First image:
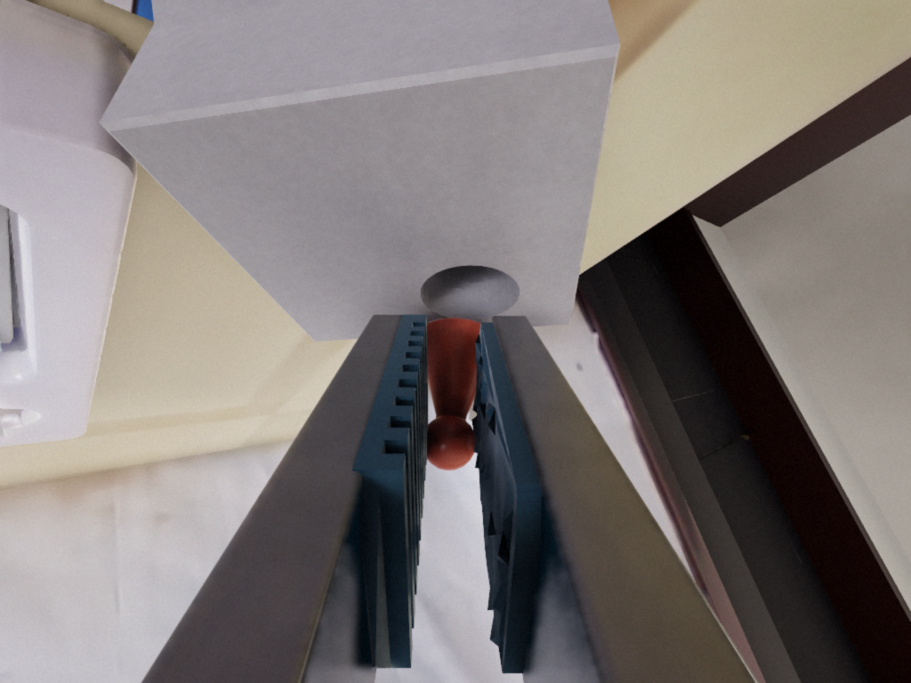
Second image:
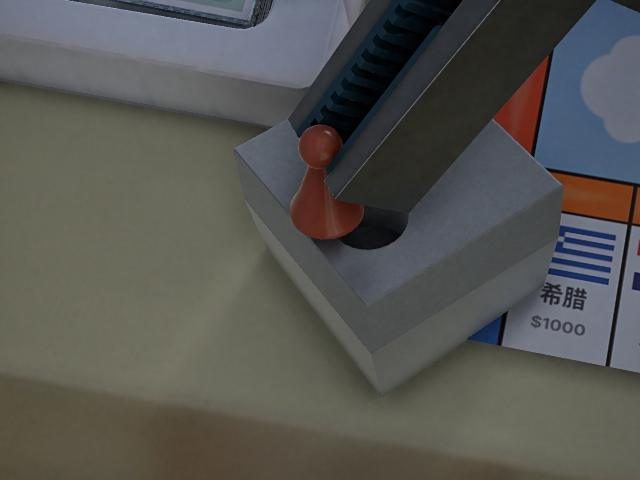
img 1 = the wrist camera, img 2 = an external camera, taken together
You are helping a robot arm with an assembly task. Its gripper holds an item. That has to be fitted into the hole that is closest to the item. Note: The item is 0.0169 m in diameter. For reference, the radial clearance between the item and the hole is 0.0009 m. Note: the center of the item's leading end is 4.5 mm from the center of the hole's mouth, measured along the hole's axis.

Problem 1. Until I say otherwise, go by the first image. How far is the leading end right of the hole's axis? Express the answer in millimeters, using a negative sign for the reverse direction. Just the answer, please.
-2
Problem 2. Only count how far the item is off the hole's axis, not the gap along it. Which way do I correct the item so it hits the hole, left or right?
right
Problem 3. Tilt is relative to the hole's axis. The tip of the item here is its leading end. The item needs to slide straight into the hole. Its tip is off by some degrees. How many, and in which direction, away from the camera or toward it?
3 degrees, away from the camera.
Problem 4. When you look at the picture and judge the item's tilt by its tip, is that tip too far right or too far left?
The tip is too far right.
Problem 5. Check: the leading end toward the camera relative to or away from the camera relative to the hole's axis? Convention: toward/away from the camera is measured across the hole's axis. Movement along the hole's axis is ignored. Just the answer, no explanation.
Away
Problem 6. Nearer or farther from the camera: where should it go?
nearer
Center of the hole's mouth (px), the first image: (469, 295)
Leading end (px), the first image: (457, 338)
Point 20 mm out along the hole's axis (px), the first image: (471, 395)
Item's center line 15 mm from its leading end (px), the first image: (451, 408)
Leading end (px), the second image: (327, 213)
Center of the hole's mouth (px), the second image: (368, 217)
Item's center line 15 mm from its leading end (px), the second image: (322, 167)
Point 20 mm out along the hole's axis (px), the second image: (363, 162)
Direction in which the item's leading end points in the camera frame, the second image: [0.07, 0.66, 0.75]
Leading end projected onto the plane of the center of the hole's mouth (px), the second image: (329, 225)
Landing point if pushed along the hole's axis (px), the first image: (457, 319)
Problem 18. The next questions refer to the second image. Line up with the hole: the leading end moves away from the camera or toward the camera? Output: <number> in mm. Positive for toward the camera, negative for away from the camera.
-1
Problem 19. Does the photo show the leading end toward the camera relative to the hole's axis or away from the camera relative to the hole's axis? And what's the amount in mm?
Toward, 1 mm
